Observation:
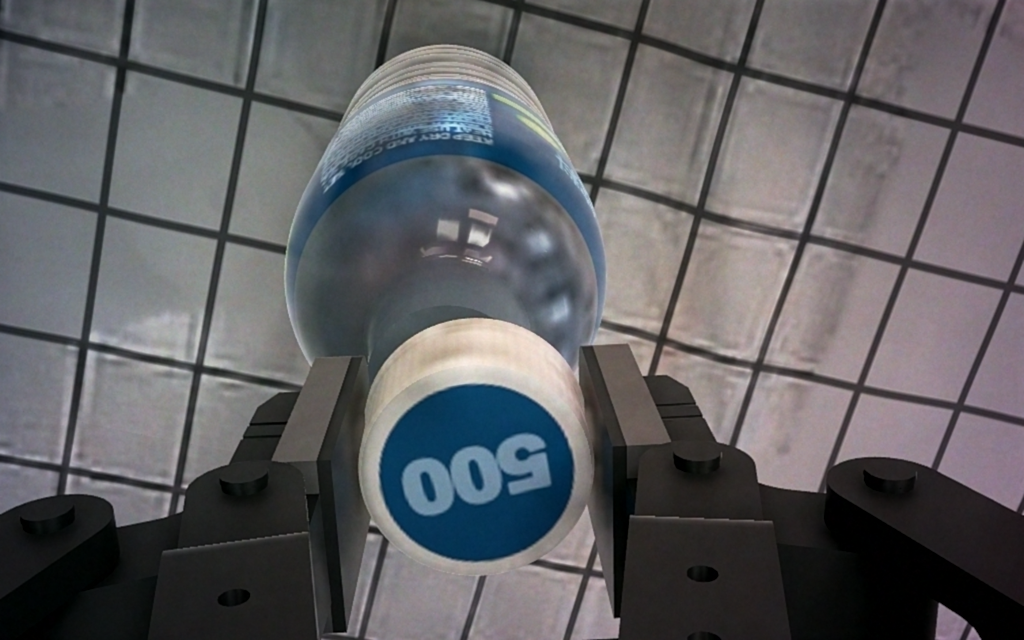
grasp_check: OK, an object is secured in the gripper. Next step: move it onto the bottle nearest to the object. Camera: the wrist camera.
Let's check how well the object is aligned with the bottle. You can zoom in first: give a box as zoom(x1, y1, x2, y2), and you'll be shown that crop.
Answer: zoom(280, 240, 630, 590)
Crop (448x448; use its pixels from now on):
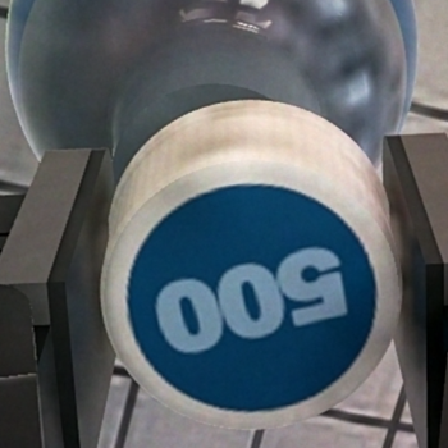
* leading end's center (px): (250, 234)
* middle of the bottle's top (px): (214, 182)
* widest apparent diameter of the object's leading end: 283 px
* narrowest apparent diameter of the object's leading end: 260 px
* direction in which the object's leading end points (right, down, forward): [-0.04, -0.30, 0.95]
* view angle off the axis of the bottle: 23°
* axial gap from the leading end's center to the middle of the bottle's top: 14.9 mm
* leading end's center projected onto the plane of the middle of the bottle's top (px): (247, 181)
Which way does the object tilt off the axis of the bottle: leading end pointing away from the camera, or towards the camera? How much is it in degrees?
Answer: away, 2°
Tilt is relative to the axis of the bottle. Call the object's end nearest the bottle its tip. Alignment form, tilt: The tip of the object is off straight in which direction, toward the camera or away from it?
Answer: The tip is off straight by 2° away from the camera.
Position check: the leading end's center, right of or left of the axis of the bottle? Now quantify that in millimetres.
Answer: right, 3.9 mm
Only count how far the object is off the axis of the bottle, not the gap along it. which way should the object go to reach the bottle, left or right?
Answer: left
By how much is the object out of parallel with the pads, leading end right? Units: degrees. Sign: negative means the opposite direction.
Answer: 0
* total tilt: 2°
